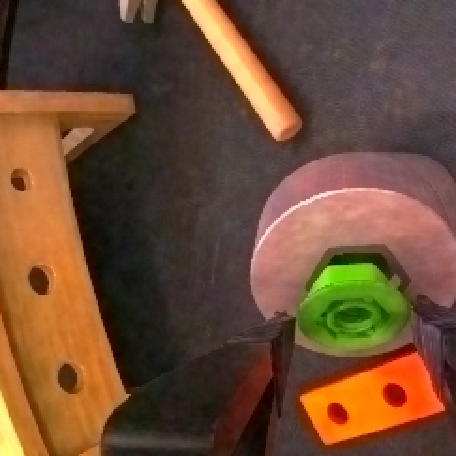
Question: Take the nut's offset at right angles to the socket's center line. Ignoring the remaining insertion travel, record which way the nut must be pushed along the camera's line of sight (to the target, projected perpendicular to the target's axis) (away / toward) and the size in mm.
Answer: Away, 1.9 mm
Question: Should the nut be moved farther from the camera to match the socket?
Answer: Yes
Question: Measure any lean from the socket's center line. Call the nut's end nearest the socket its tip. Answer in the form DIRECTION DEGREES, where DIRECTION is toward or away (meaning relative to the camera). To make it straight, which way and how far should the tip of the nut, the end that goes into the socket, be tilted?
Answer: away 11
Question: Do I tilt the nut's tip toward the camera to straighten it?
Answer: No.
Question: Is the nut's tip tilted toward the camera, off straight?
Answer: Yes.
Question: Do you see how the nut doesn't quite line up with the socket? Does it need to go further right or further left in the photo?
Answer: It needs to go further right.
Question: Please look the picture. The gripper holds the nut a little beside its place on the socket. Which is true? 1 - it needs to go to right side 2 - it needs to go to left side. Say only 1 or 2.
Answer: 1
